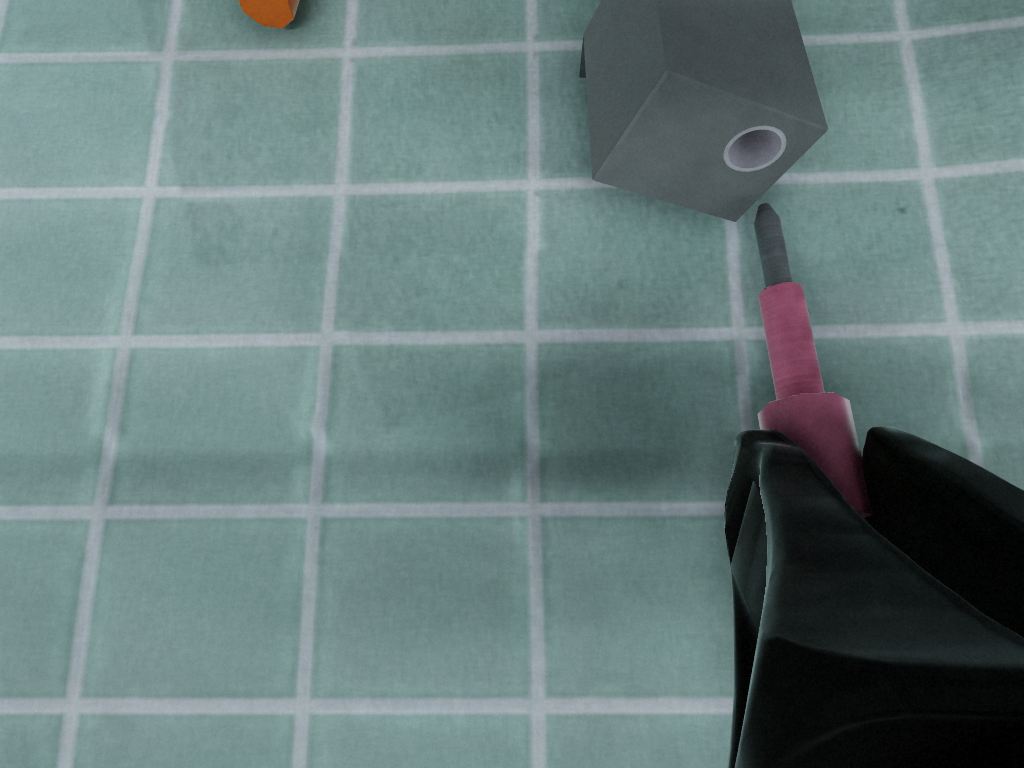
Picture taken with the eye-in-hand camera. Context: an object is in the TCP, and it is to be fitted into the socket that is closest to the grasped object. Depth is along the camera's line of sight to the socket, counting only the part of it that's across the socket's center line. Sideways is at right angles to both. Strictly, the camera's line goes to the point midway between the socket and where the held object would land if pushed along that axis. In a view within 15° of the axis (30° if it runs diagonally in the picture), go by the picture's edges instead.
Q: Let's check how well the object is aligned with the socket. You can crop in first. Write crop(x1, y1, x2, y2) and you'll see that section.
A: crop(600, 120, 850, 370)
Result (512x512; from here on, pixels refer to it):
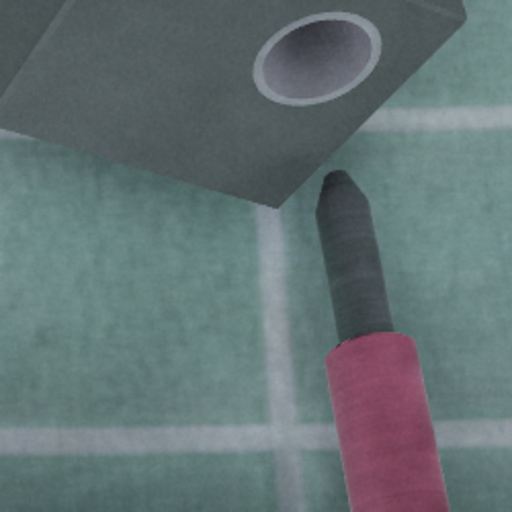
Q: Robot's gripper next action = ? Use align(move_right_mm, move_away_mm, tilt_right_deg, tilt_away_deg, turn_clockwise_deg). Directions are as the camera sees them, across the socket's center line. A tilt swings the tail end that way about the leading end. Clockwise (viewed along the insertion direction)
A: align(0.5, -10.0, 1, -7, 0)
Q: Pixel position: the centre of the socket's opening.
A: (316,60)
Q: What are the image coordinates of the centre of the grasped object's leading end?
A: (335,174)
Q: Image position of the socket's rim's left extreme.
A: (263,77)
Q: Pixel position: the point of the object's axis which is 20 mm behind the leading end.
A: (370,358)
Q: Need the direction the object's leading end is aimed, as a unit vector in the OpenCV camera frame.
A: [-0.03, -0.94, 0.35]
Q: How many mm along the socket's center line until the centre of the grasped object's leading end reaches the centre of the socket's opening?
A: 5.4 mm
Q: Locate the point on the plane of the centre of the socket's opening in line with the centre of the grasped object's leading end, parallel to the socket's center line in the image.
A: (326,132)
